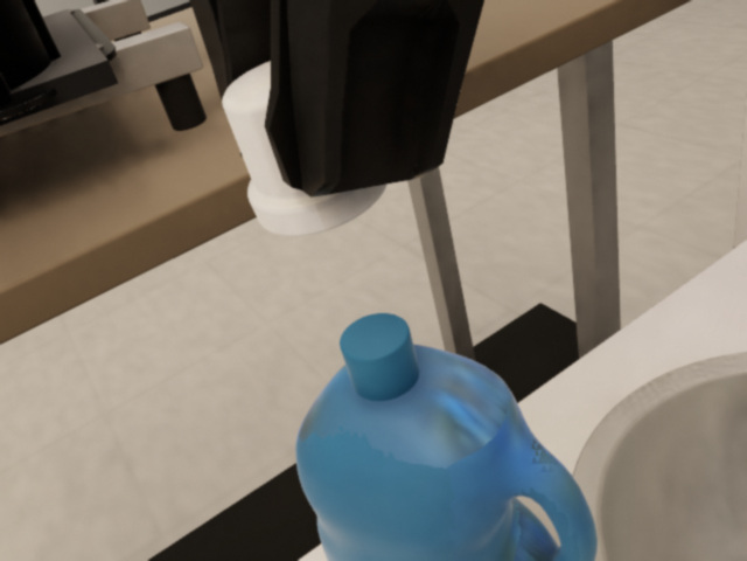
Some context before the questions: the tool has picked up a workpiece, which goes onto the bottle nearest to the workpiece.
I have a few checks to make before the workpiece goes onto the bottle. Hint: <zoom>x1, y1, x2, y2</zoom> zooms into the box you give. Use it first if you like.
<zoom>200, 80, 530, 410</zoom>
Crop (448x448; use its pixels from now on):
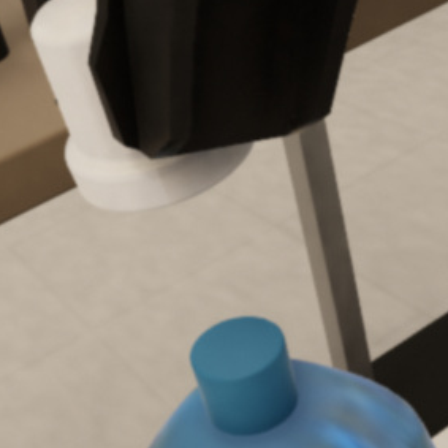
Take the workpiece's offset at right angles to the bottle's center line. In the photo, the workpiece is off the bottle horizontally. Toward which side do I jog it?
The right side
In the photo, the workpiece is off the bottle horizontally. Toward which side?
The left side
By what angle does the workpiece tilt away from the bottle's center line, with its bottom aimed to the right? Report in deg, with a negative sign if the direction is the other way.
4
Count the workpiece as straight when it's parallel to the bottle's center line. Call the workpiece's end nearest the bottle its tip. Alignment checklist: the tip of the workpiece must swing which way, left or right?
left
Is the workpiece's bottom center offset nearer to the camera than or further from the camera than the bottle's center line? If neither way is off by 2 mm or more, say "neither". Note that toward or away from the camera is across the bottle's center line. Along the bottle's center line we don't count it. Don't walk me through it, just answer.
neither
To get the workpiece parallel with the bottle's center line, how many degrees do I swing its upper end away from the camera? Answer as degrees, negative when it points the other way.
3
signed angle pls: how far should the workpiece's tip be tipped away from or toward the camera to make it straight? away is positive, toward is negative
-3°
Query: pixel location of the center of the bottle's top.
(236, 345)
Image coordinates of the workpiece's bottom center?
(167, 156)
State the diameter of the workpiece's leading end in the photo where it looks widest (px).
187
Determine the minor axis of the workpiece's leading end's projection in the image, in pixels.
92
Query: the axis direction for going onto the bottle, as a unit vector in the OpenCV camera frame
[0.22, 0.80, 0.55]
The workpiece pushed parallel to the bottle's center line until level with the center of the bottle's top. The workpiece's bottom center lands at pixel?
(226, 352)
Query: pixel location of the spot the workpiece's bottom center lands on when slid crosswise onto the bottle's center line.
(178, 150)
